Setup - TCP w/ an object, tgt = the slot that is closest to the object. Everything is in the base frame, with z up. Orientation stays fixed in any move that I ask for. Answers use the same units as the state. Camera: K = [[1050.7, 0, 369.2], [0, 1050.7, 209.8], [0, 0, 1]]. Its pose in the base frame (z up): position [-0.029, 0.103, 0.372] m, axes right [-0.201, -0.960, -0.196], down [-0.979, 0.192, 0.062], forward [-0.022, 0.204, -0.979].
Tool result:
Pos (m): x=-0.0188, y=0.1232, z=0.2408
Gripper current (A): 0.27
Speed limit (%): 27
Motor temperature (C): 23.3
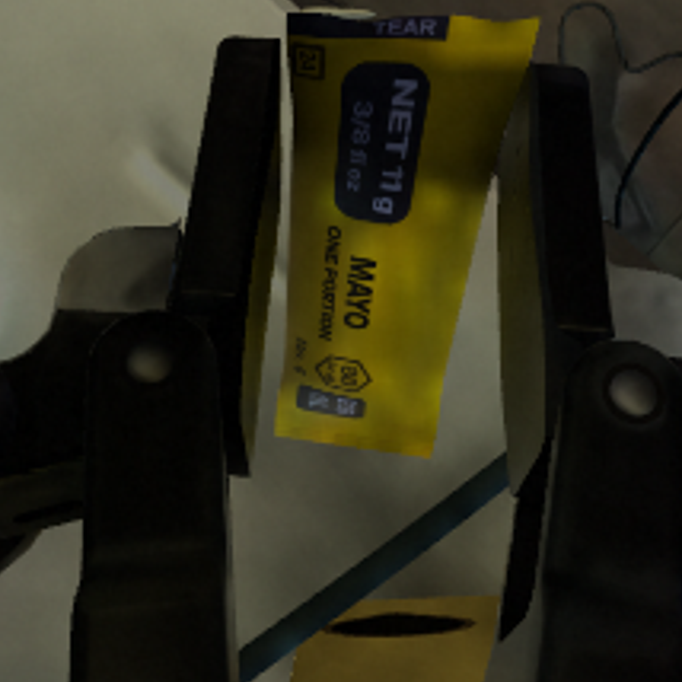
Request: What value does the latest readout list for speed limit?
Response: 27%

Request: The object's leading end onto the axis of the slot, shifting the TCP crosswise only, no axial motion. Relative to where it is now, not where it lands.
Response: x=0.0002, y=0.0070, z=-0.0004
